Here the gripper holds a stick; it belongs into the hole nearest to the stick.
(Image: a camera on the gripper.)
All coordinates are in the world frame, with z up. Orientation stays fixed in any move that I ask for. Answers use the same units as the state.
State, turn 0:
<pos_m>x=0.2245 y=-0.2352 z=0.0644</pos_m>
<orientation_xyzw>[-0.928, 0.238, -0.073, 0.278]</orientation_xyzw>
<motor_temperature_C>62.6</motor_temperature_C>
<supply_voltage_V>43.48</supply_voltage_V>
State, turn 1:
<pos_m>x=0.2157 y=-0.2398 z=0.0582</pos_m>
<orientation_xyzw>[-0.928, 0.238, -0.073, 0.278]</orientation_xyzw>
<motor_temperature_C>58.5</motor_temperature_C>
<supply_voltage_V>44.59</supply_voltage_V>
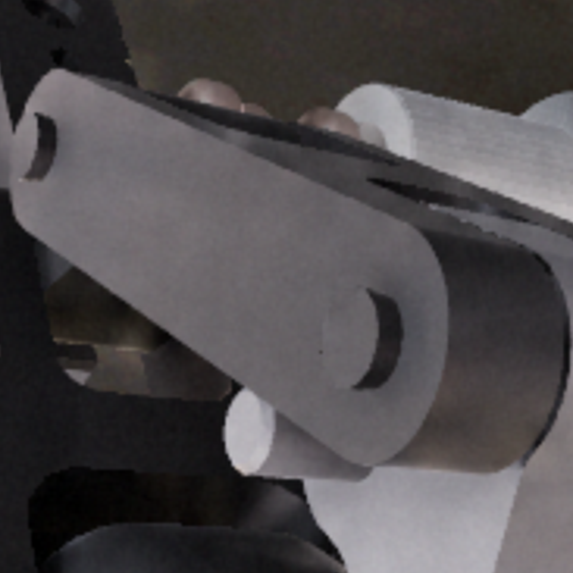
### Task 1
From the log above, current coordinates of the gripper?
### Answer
x=0.2157 y=-0.2398 z=0.0582
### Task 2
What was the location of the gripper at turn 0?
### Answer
x=0.2245 y=-0.2352 z=0.0644
